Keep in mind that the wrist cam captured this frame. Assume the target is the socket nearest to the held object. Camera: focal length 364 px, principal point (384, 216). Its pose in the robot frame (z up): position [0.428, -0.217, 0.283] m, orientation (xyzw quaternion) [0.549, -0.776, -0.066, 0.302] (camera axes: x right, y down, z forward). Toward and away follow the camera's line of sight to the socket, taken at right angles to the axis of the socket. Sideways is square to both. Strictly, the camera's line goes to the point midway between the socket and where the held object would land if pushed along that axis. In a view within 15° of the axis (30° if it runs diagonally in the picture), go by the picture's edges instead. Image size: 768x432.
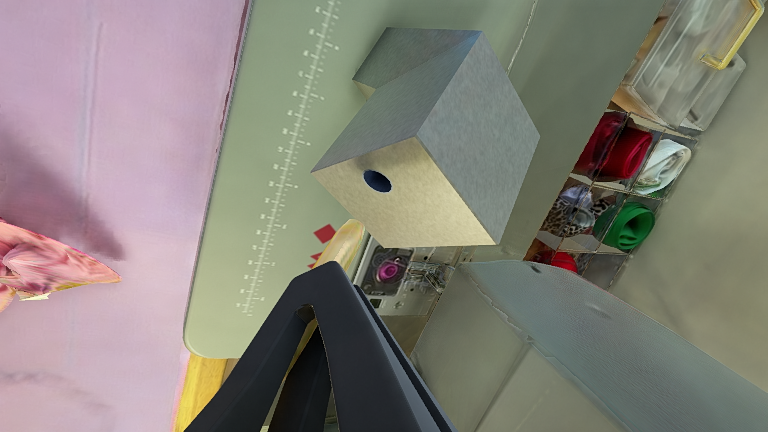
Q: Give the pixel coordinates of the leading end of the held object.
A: (357, 223)
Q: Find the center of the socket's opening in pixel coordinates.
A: (377, 181)
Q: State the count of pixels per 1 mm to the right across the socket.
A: 3.0
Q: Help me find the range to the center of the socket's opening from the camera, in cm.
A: 12.1 cm
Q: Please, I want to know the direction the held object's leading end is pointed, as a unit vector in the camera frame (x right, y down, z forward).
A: [0.42, -0.74, 0.53]
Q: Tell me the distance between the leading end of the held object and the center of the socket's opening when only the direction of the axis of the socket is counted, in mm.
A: 15 mm
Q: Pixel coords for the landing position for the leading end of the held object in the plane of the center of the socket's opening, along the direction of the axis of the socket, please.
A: (378, 190)
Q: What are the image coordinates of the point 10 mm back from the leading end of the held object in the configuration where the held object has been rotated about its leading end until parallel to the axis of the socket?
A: (342, 247)
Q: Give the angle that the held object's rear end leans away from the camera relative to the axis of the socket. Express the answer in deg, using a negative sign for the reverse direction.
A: -3
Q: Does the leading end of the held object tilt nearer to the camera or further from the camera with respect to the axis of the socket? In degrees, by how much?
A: Further, 3°
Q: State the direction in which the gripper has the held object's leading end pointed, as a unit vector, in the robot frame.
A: [0.22, -0.78, -0.59]
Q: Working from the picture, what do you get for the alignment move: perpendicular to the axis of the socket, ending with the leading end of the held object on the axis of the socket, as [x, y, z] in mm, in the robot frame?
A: [4.4, 0.2, 1.8]
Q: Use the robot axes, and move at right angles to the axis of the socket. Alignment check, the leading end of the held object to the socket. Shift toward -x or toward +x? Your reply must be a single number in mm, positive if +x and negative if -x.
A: 4
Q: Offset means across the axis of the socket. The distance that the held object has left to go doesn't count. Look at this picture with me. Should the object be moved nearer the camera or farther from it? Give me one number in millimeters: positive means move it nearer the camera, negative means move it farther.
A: +4 mm
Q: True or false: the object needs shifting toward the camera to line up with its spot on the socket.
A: True
